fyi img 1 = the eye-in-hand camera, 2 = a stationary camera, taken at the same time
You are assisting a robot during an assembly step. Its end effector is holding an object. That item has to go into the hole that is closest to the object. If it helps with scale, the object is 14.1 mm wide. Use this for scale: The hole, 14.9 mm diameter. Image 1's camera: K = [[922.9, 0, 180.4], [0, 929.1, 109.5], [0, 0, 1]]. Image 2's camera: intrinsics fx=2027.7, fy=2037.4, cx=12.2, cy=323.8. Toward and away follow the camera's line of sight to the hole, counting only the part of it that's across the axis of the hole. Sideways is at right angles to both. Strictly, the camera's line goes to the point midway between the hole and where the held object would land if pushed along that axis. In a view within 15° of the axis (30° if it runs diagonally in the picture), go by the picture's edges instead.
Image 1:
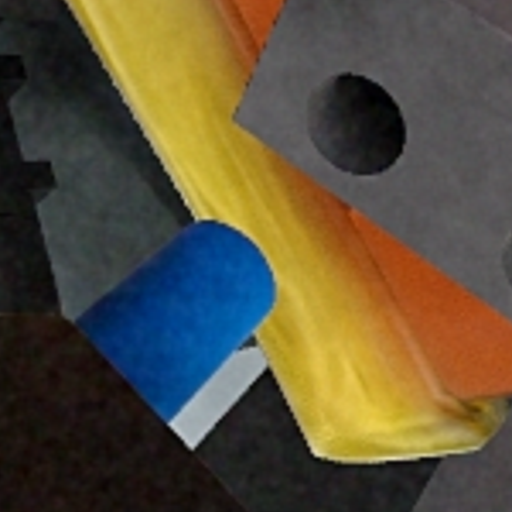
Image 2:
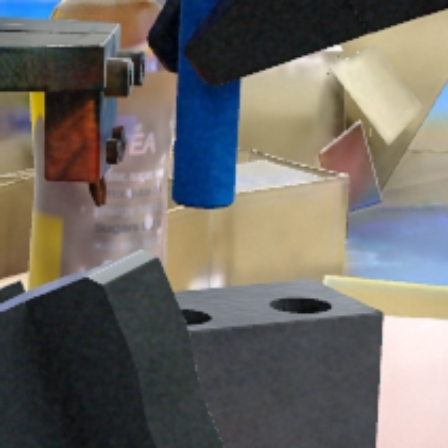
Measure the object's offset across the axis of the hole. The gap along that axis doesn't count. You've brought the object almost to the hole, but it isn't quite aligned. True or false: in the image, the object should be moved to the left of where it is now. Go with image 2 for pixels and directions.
True

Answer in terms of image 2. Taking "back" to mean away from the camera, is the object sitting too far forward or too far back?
too far forward
